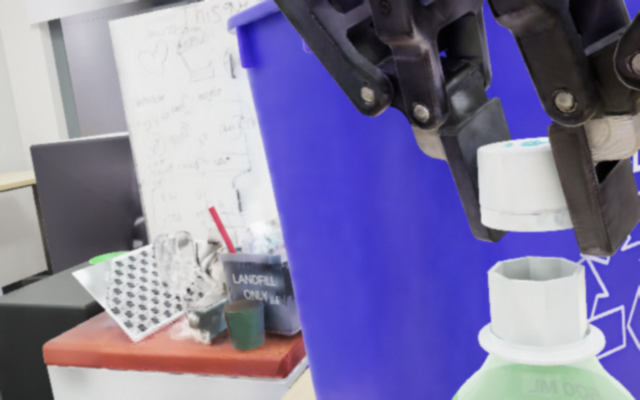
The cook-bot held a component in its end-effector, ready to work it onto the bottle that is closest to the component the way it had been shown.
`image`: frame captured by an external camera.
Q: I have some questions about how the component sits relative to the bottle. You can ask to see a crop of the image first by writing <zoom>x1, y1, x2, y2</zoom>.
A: <zoom>410, 90, 620, 300</zoom>
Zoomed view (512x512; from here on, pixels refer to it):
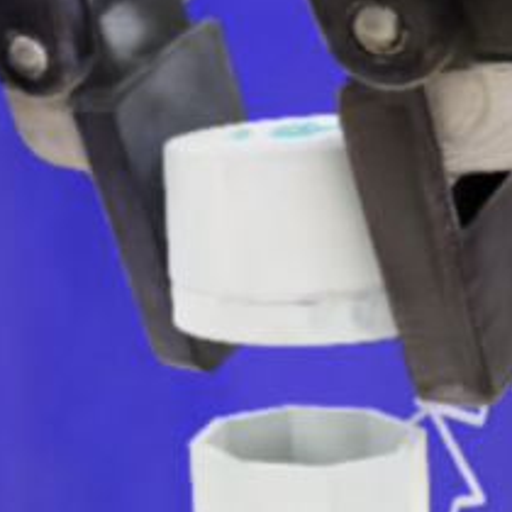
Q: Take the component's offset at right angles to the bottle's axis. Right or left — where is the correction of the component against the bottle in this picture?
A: Left
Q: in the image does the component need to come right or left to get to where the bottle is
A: left
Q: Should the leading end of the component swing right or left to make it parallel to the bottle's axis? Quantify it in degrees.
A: 0.4 degrees left
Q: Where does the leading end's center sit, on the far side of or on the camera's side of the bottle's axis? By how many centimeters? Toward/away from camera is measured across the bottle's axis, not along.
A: 0.60 cm to the far side
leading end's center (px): (312, 315)
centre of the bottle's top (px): (306, 435)
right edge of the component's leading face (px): (458, 308)
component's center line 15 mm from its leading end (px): (303, 181)
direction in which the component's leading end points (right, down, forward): [0.12, 0.98, 0.16]
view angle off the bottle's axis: 72.9 degrees
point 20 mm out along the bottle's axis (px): (295, 256)
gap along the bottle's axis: 1.21 cm
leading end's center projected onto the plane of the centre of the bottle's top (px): (318, 420)
